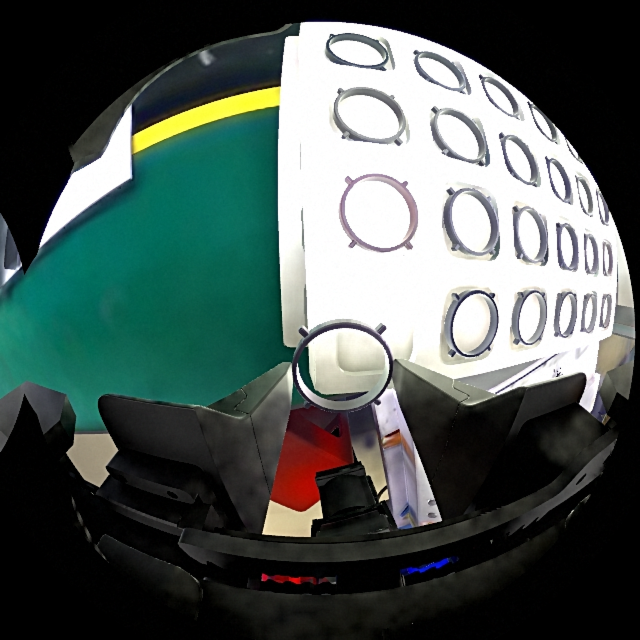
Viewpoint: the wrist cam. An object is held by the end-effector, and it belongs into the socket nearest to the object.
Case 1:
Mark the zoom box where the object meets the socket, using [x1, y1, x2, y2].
[180, 160, 510, 490]
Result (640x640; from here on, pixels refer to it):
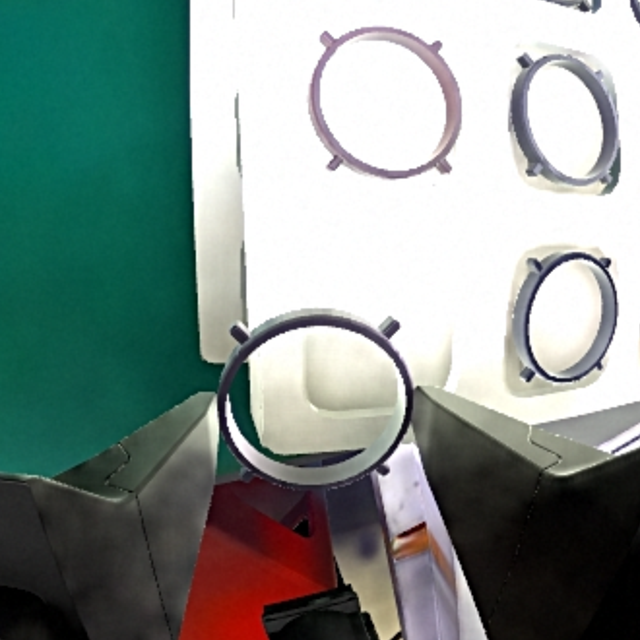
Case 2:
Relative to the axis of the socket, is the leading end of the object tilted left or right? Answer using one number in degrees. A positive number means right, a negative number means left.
6
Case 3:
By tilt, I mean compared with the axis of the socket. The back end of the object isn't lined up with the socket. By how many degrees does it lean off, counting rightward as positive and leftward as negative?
-6°
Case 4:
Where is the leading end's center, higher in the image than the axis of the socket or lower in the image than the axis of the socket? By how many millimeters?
11.1 mm lower
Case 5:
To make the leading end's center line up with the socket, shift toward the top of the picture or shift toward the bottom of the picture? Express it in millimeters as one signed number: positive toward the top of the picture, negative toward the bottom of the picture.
11.1
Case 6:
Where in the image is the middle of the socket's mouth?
(387, 331)
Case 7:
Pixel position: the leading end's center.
(314, 397)
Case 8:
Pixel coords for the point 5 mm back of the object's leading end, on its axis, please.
(316, 407)
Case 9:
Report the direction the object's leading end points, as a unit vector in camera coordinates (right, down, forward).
[0.00, -0.28, 0.96]
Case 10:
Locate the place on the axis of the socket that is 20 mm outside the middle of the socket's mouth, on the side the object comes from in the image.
(413, 347)
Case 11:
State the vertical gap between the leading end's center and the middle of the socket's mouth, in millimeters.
22.0
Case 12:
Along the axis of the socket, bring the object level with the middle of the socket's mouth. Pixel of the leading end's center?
(300, 371)
